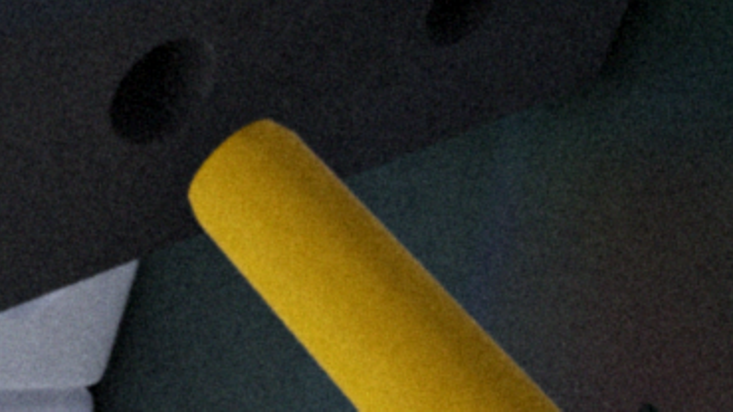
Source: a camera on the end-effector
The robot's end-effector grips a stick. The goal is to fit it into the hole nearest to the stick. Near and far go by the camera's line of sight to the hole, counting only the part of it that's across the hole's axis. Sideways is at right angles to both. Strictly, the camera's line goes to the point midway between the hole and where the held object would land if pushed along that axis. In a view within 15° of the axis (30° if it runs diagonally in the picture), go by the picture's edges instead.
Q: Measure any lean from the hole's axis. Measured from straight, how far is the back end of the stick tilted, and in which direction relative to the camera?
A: 12°, away from the camera

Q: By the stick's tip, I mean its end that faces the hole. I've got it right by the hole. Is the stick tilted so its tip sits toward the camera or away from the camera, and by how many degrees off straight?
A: Tip toward the camera, 12°

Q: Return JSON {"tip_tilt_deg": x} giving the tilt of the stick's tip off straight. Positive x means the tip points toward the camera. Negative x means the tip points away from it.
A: {"tip_tilt_deg": 12}

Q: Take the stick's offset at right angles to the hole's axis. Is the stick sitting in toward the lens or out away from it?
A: out

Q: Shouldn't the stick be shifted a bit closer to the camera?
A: Yes
